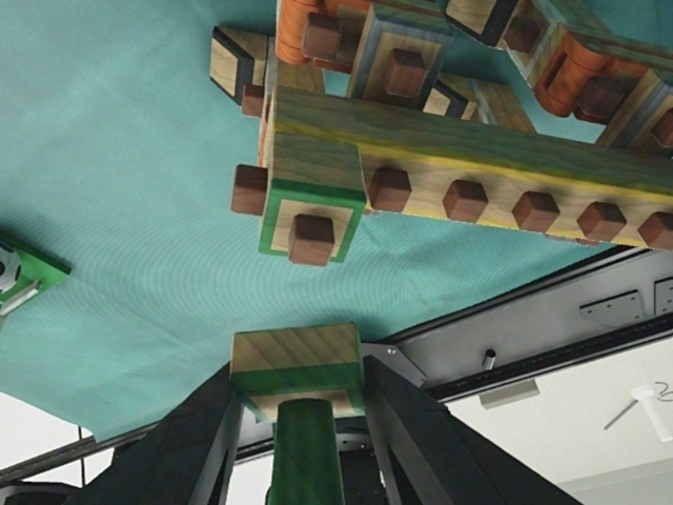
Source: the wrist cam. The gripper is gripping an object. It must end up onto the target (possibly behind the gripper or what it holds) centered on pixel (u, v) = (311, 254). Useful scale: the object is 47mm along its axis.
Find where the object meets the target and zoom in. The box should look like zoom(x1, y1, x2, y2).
zoom(70, 85, 490, 505)
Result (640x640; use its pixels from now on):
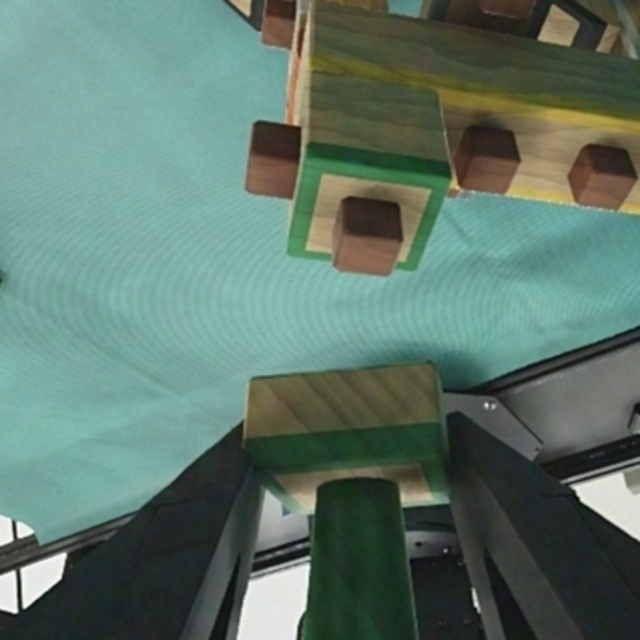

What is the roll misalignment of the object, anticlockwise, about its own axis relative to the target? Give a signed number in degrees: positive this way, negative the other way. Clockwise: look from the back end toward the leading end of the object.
21

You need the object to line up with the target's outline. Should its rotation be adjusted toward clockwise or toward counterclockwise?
It should be adjusted toward clockwise.

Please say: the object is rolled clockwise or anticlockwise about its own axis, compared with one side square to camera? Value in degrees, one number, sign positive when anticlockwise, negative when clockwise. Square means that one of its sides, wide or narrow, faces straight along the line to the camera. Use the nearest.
10

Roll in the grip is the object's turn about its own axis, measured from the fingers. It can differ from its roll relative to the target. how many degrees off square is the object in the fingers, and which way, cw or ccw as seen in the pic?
13° ccw

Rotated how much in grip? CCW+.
+13°

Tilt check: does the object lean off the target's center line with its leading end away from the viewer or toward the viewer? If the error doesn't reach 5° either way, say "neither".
Toward

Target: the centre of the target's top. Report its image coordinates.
[368, 258]

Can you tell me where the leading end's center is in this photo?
[356, 399]

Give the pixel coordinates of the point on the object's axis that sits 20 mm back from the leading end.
[358, 514]

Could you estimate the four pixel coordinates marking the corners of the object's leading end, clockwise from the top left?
[245, 374], [436, 356], [450, 421], [292, 434]

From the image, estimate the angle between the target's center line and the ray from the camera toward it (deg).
48°

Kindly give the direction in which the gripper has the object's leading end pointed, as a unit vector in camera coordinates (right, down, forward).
[-0.05, -0.85, 0.52]

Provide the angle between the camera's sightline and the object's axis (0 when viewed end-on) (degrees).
69°
